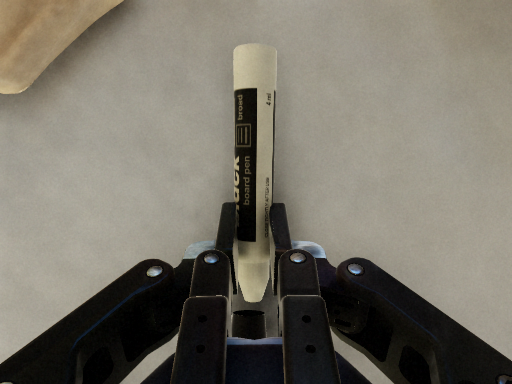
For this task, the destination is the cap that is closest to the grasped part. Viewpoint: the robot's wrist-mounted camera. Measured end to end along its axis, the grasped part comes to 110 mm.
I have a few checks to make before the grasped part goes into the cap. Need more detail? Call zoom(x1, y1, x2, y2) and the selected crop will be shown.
zoom(180, 190, 330, 340)
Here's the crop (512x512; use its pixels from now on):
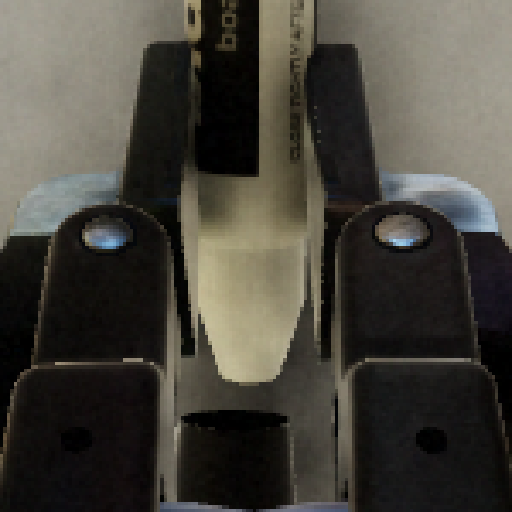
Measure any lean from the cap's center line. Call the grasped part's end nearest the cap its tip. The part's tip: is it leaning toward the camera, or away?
away
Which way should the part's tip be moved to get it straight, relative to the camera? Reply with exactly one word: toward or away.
toward
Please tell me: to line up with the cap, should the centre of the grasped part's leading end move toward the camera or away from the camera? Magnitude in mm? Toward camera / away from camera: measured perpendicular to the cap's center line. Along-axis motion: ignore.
Can't tell exactly from this view: probably between 5.0 mm toward and 5.0 mm away. A closer look or another angle would help.
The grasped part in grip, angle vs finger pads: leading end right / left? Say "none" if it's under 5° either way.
none
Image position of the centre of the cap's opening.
(234, 421)
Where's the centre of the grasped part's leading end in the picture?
(249, 371)
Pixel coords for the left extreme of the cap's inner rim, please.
(180, 421)
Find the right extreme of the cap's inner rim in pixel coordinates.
(288, 422)
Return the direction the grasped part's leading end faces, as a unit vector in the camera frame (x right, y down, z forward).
[-0.01, 0.99, 0.10]
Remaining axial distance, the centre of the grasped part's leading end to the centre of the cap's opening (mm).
6.8 mm
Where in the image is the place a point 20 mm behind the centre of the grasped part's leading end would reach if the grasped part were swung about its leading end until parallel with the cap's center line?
(251, 219)
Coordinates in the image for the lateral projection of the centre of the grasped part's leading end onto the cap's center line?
(235, 369)
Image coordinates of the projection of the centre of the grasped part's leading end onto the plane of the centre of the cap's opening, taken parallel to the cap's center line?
(249, 424)
